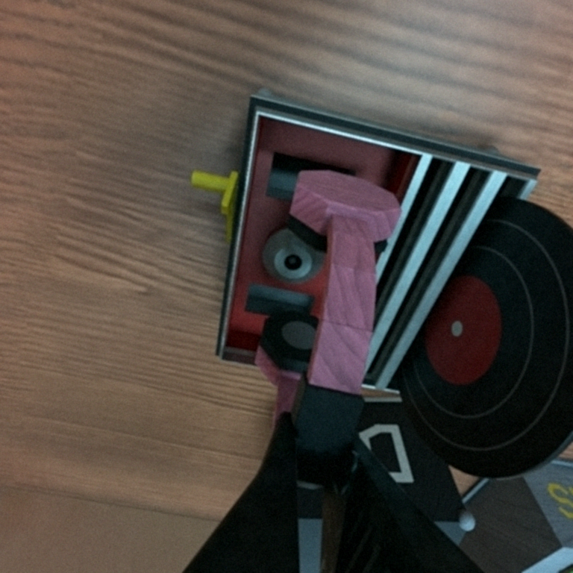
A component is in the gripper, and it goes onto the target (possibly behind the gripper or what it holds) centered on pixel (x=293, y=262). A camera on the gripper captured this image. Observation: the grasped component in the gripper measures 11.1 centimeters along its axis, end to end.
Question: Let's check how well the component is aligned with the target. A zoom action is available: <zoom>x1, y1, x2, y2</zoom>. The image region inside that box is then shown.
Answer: <zoom>200, 110, 500, 410</zoom>
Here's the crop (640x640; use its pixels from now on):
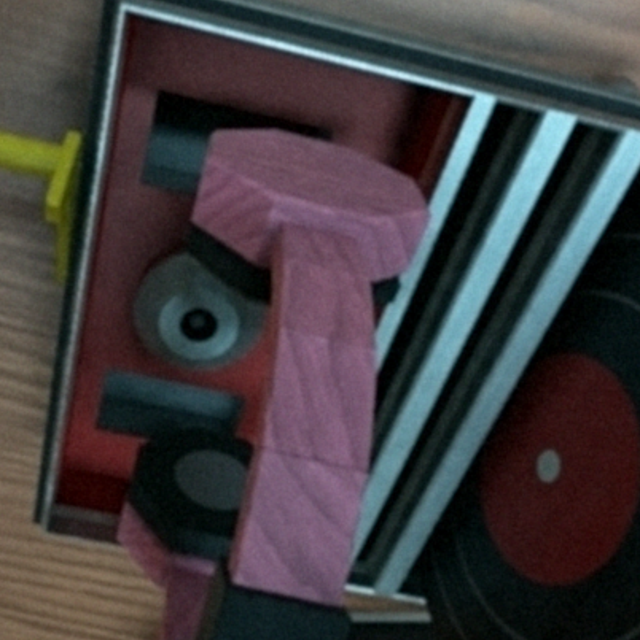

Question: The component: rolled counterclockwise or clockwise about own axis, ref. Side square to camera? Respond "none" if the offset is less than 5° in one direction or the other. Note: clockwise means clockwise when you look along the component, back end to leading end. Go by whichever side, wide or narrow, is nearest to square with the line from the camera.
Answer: clockwise

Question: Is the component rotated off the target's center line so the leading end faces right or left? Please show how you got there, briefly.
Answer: Leading end at [248, 337]
50 mm back along its center line: [244, 460]
If it were straight, that would be at [257, 455]
The difference has a component of 13.7 px left
At about 4.85 px/mm, that's 13.7 / 4.85 = 2.8 mm
Its back end leans asin(2.8 / 50) = 3° that way, so its leading end points right
Answer: right

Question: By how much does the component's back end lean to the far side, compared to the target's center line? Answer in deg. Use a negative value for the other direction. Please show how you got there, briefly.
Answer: If it were straight, the component would be seen about 29° from end-on
It's seen about 31° from end-on
Its back end leans 31 - 29 = 2° to the far side, so its leading end points to the near side
Answer: 2

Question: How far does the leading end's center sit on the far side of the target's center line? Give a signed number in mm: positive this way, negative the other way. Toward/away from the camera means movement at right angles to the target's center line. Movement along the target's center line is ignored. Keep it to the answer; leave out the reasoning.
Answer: 0.0

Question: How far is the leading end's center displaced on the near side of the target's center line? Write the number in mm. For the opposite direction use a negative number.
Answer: 0.0
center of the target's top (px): [198, 325]
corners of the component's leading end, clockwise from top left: [266, 126], [357, 149], [235, 488], [169, 473]
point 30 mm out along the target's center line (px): [195, 383]
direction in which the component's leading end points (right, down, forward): [0.09, -0.56, 0.82]
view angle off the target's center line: 28°
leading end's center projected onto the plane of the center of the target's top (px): [247, 324]
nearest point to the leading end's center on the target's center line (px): [197, 339]
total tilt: 4°
